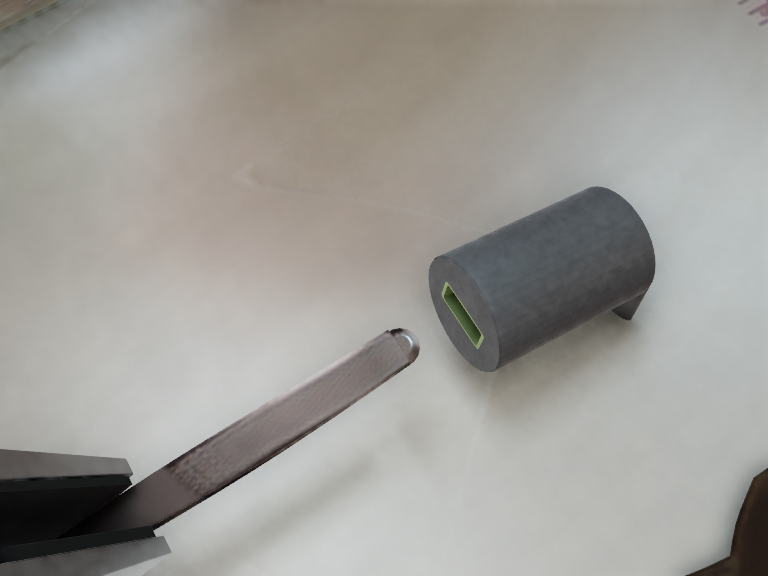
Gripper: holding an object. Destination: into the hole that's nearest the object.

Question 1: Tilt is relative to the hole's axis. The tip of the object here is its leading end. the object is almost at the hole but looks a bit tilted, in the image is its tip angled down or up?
its tip is angled up.

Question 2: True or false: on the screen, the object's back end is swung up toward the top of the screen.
False

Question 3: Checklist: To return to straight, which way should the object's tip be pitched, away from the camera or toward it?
The tip should be pitched 11° away from the camera.

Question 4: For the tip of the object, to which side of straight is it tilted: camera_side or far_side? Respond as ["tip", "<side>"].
["tip", "camera_side"]
